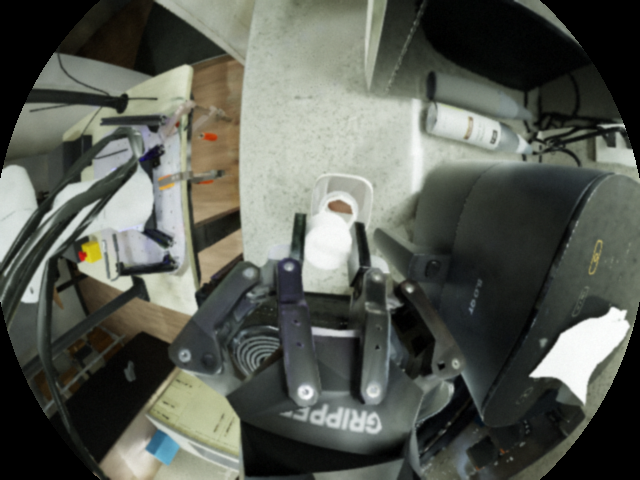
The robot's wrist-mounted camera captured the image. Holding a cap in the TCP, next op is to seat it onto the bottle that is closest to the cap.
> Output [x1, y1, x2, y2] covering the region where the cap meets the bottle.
[260, 170, 370, 280]
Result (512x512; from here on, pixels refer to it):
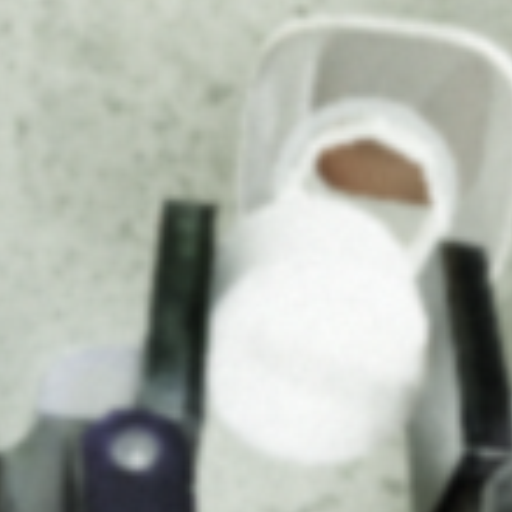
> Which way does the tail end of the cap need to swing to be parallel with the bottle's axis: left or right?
Left
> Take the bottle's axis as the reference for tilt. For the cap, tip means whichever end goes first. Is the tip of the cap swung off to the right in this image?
No.
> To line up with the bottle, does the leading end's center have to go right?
Yes
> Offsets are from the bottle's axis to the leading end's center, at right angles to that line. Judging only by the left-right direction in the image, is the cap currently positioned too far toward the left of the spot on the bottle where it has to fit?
Yes
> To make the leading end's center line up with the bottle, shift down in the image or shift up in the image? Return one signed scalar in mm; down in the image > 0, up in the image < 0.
-11
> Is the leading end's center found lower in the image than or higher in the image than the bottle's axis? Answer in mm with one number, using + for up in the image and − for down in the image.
-11
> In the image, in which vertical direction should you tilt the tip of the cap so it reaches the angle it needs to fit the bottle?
Down
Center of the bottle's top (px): (363,211)
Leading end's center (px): (308,297)
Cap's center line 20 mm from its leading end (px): (317,357)
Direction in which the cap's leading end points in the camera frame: [-0.03, -0.42, 0.91]
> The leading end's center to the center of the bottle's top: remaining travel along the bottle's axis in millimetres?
Hard to tell from nearly end-on: probably 4 to 21 mm. A side view would help.
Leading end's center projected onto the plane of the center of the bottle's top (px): (316,278)
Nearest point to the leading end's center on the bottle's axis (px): (358,225)
